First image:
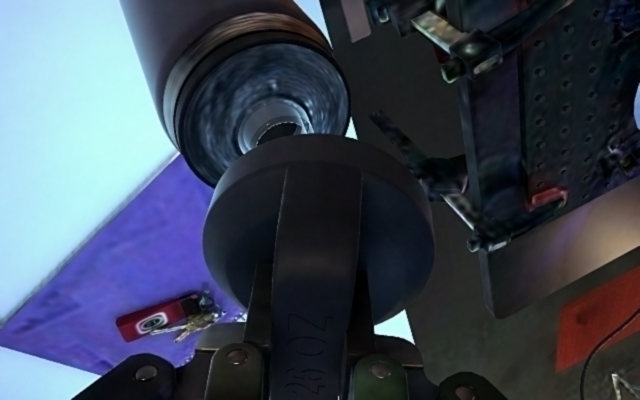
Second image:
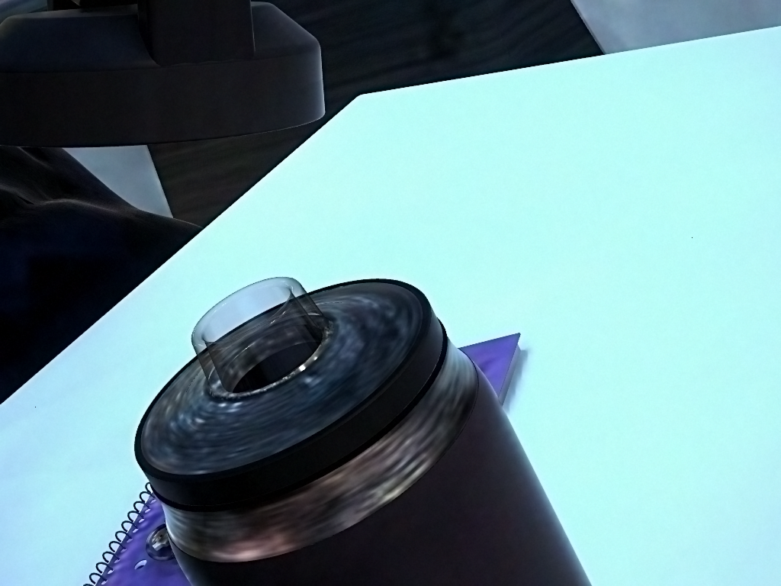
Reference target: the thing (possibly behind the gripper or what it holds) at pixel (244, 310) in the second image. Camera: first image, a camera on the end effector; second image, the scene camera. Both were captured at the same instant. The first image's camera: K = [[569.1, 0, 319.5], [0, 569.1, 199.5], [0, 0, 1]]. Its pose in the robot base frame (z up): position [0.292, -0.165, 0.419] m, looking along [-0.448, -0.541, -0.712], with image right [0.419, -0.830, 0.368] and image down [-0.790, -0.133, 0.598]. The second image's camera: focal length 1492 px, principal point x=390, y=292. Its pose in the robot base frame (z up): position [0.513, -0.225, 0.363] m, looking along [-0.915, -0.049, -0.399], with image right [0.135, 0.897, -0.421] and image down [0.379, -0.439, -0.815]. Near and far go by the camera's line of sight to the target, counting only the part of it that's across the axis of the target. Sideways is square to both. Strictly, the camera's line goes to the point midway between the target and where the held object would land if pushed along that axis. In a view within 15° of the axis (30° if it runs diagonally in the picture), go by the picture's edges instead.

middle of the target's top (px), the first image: x=283, y=147
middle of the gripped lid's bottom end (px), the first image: x=320, y=227
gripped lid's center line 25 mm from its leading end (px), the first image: x=314, y=280
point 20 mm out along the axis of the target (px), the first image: x=300, y=176
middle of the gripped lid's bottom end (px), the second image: x=150, y=123
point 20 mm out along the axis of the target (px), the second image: x=203, y=237
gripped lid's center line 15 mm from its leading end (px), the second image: x=144, y=53
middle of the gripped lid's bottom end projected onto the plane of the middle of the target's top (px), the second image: x=251, y=302
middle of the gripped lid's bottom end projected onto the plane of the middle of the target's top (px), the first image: x=276, y=152
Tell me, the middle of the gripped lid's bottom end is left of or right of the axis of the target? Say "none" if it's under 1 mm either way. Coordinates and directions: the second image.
right
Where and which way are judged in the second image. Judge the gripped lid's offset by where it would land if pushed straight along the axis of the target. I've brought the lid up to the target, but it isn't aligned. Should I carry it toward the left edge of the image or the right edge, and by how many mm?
The left edge, 2 mm
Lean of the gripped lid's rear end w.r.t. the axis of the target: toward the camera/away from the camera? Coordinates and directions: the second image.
away
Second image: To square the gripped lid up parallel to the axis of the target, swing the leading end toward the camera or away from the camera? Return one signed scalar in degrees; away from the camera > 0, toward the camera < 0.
6.6
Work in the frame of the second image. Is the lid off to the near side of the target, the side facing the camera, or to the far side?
far
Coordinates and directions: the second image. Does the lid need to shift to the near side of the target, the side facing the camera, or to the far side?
near
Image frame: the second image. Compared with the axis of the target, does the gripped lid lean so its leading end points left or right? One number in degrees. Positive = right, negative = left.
-24.7
